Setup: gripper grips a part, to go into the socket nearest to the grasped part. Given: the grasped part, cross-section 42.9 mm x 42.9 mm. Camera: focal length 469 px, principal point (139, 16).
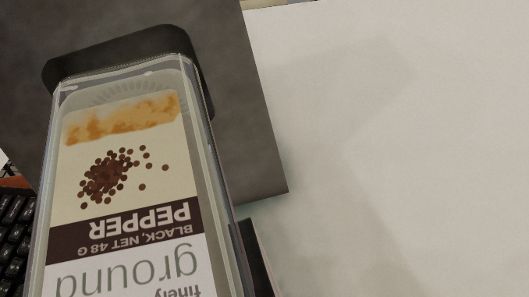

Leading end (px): (136, 113)
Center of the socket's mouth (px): (132, 96)
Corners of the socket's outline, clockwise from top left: (31, 64), (182, 16), (220, 123), (91, 160)
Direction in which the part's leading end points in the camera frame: [-0.06, -0.51, 0.86]
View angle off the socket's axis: 44°
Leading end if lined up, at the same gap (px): (133, 113)
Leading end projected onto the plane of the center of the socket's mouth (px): (134, 96)
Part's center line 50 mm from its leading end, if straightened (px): (150, 277)
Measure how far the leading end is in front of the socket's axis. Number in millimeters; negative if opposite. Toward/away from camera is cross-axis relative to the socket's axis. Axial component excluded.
0
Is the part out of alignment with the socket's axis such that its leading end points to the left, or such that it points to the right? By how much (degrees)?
0°
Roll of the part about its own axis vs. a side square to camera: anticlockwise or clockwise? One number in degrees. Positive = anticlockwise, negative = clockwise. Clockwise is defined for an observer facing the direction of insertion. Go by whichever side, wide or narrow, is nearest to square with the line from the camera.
11
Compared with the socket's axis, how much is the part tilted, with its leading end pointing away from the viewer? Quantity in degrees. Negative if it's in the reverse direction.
3
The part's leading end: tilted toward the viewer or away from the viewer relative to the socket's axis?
Away
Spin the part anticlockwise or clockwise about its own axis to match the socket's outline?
Anticlockwise
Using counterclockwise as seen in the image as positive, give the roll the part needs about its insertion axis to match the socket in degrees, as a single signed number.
5
